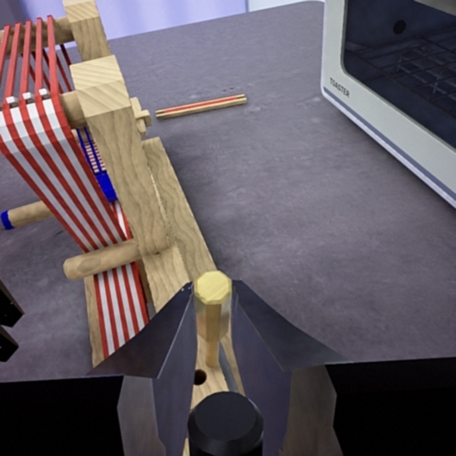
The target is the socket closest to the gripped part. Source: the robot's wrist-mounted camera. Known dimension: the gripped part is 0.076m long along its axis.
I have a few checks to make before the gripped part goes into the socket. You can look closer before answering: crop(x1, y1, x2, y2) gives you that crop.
crop(150, 290, 260, 400)
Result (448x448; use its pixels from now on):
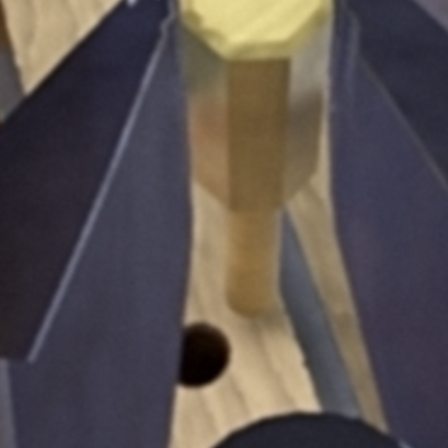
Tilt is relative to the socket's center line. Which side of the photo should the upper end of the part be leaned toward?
The left.
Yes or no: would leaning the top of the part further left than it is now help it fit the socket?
yes
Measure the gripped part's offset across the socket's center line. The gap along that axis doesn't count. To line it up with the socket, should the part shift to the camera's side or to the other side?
the camera's side
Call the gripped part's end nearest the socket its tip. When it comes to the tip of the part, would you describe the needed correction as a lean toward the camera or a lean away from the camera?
Toward
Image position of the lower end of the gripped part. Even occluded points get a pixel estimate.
[250, 294]
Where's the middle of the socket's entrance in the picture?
[196, 354]
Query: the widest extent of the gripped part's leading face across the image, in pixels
54 px
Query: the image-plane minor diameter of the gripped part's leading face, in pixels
53 px
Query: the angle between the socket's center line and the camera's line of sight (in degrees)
29 degrees
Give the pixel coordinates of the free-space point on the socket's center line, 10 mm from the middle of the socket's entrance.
[181, 309]
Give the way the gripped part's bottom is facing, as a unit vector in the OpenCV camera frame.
[-0.04, 0.58, 0.82]
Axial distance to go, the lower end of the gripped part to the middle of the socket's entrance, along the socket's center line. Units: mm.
2 mm
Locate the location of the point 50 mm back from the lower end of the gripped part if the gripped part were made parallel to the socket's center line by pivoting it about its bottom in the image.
[177, 21]
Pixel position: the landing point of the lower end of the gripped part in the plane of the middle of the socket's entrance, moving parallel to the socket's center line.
[252, 303]
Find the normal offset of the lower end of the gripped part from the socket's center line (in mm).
8 mm
